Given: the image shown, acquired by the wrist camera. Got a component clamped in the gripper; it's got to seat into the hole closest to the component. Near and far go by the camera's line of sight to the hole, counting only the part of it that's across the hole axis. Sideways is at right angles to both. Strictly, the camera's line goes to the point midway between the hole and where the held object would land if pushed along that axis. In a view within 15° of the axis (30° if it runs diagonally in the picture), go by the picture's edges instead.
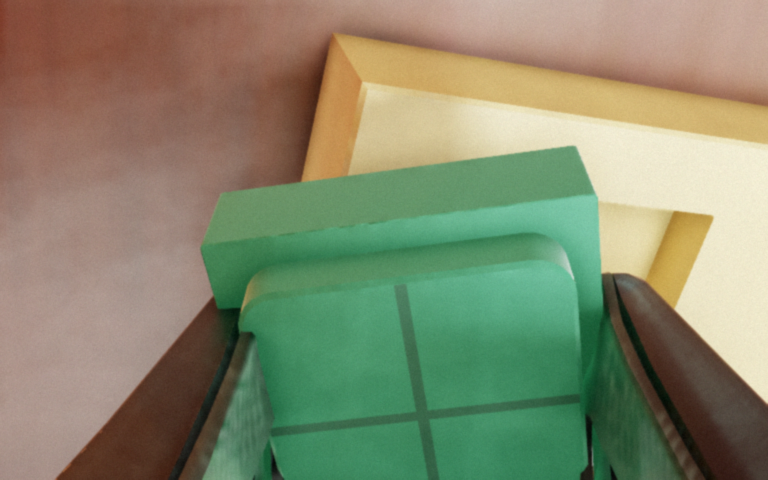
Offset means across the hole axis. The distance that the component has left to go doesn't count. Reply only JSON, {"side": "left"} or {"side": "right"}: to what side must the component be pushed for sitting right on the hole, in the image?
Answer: {"side": "right"}
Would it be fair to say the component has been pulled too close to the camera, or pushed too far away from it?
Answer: pulled
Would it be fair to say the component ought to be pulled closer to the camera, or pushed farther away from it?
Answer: pushed
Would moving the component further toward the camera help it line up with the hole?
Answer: No
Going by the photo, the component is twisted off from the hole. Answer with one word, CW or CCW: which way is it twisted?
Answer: CCW
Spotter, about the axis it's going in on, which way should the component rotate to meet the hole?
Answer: Clockwise
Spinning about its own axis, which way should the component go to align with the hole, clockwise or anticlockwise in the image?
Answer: It should go clockwise.
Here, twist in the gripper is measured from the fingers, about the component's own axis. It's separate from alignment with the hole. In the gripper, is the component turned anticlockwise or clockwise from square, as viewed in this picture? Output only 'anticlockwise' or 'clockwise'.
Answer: anticlockwise
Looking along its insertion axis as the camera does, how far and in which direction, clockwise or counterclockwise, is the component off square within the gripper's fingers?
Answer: It's 8° counterclockwise off square in the fingers.
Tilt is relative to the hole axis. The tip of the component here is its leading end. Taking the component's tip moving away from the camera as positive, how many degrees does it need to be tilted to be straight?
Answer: -7°
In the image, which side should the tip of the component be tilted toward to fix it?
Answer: Left
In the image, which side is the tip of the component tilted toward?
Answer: Right
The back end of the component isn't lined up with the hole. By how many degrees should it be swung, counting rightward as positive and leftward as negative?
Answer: +12°
